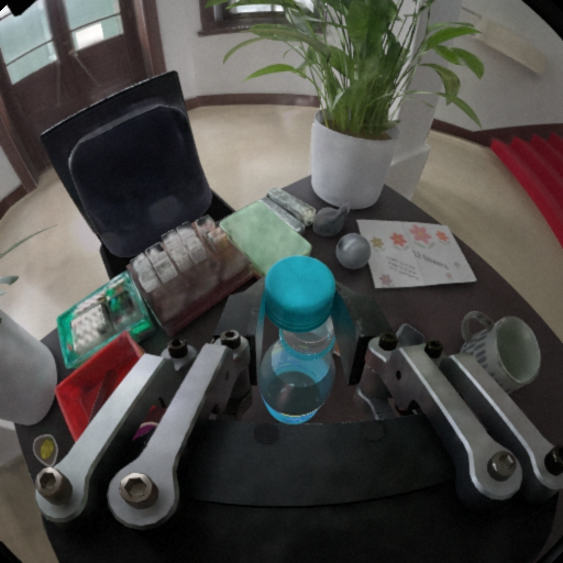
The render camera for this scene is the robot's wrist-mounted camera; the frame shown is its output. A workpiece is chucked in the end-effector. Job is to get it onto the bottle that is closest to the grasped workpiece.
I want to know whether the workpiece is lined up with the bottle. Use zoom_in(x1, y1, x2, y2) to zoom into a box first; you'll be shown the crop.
zoom_in(240, 250, 370, 380)
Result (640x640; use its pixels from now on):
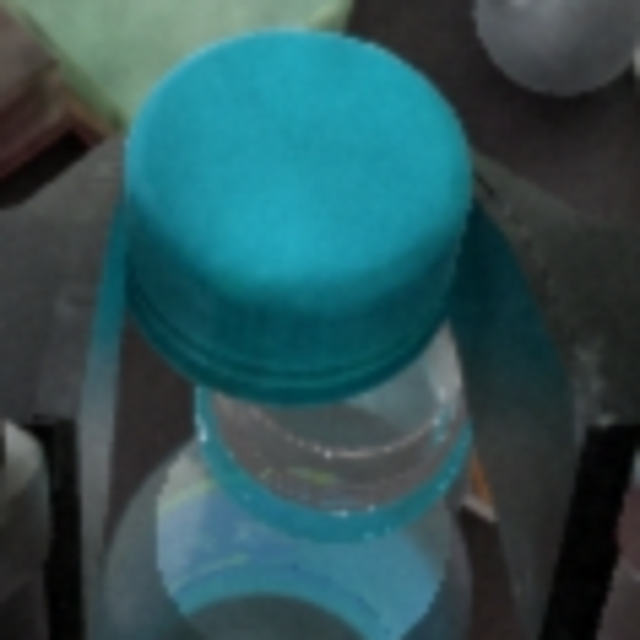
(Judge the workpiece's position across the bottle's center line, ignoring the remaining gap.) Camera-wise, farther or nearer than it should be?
Farther
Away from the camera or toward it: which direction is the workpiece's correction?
Toward the camera.
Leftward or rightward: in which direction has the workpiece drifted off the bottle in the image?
Leftward
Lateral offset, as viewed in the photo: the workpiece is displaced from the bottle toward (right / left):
Left
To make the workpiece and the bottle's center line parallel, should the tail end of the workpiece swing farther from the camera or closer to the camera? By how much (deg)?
3° closer
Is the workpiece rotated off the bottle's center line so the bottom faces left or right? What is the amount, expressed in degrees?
0°
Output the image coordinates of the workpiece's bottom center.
(287, 257)
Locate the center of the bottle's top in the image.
(349, 348)
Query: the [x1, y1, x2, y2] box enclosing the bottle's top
[224, 240, 473, 466]
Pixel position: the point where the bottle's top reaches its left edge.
(224, 326)
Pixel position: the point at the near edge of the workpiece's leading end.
(257, 407)
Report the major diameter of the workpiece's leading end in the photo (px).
339
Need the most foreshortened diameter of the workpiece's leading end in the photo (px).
285
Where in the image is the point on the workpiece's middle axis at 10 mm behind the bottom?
(295, 198)
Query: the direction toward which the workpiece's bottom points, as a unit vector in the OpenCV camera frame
[-0.02, 0.59, 0.81]
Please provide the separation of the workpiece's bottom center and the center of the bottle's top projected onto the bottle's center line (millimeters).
5.2
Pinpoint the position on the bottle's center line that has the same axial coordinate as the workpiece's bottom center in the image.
(355, 325)
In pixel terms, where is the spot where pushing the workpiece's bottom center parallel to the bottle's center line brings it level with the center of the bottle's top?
(284, 283)
